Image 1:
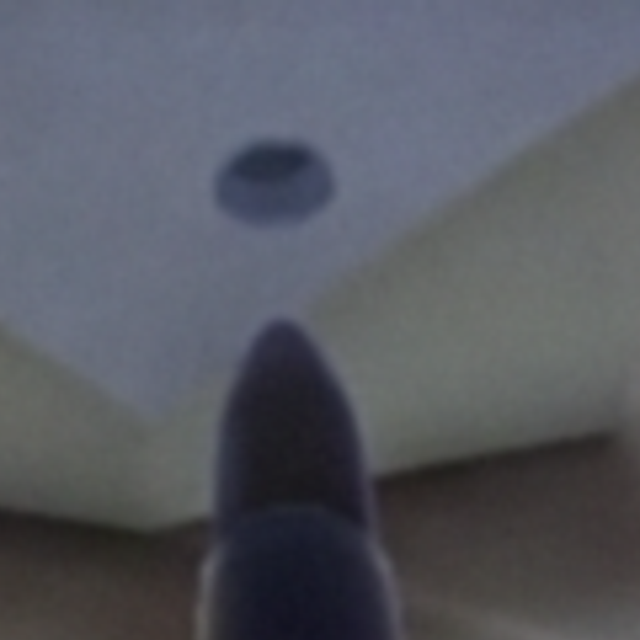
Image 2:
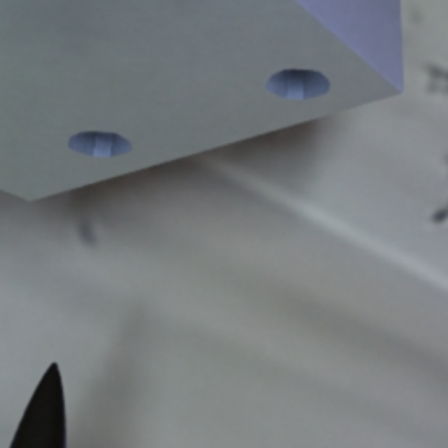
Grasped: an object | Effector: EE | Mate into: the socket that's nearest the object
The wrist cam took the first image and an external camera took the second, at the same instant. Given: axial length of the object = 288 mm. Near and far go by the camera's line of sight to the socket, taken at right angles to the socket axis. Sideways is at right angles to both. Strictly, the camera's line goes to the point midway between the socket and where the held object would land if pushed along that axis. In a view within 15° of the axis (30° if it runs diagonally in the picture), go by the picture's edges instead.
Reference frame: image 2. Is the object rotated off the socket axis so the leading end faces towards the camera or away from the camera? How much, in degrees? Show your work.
If it were straight, the object would be seen about 76° from end-on
It's seen about 76° from end-on
Its back end leans 76 - 76 = 0°
=> 0°
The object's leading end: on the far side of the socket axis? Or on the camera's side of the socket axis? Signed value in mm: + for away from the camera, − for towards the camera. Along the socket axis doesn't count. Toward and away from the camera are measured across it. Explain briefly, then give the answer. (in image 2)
Image 2: leading end at (54, 362), socket at (99, 144)
Image 1: leading end at (281, 318), socket at (273, 183)
Let g be the gap along the axis, d the offset away from image 2's camera, and s the offset to the right in image 2
s ≈ -1.5 mm
In image 2 it looks 27.2 mm out along the axis: 0.9 g + 0.43 d = 27.2
In image 1 it looks 9.7 mm out along the axis: 0.39 g + 0.91 d + 0.15 s = 9.7
Solving: g = 31.5 mm, d = -2.6 mm
=> -2.6
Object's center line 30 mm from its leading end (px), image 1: (293, 528)
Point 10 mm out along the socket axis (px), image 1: (282, 231)
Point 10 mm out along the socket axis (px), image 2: (90, 209)
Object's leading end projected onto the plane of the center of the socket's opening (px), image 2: (89, 135)
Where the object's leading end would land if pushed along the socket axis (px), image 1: (252, 153)
